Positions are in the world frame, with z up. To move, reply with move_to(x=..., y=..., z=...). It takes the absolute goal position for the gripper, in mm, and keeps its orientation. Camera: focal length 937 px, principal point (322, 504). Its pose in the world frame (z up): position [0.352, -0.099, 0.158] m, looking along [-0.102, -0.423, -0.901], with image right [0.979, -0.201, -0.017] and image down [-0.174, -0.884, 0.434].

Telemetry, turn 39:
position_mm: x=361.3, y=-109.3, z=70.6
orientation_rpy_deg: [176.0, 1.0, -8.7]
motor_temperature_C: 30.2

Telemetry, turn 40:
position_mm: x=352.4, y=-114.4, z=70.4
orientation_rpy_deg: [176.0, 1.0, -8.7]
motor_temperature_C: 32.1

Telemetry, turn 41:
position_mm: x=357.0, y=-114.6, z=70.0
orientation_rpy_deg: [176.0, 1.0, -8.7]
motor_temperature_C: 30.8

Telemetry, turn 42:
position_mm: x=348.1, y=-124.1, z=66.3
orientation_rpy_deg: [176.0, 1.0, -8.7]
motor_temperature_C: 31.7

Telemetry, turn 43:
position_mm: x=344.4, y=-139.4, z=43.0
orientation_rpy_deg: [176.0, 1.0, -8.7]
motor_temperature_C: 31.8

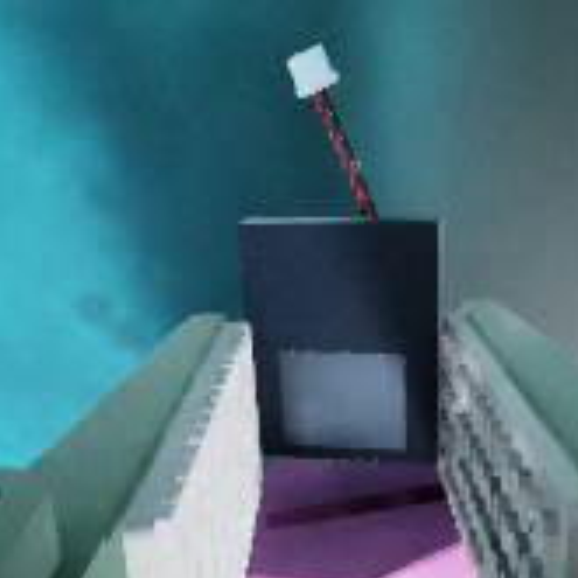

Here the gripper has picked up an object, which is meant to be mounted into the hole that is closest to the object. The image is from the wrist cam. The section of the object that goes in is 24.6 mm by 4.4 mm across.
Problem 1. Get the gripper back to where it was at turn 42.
move_to(x=348.1, y=-124.1, z=66.3)
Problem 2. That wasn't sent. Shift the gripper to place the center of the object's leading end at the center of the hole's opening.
move_to(x=343.8, y=-147.1, z=43.2)
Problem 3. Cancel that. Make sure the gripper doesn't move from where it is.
move_to(x=344.4, y=-139.4, z=43.0)
